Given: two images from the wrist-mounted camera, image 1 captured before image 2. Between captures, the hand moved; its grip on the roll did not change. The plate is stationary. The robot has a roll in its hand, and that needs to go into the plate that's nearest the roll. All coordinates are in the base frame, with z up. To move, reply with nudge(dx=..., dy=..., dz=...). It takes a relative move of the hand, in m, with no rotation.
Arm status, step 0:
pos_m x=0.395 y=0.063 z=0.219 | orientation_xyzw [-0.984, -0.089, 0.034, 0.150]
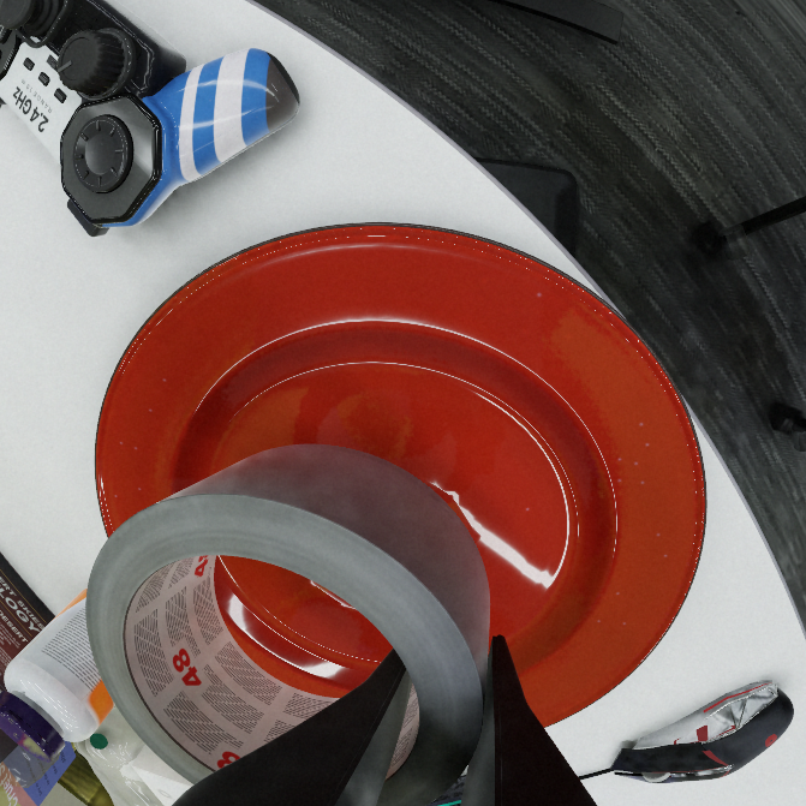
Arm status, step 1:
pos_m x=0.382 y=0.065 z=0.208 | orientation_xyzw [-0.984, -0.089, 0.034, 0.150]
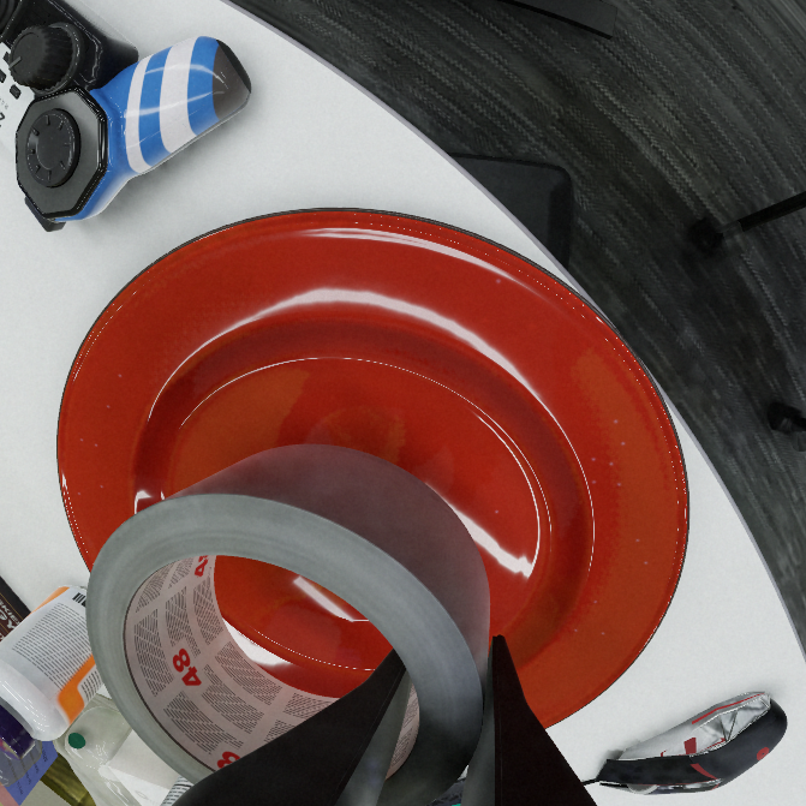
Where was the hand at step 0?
x=0.395 y=0.063 z=0.219

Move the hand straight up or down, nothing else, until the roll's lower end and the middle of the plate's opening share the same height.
nudge(dx=0.000, dy=0.000, dz=-0.026)
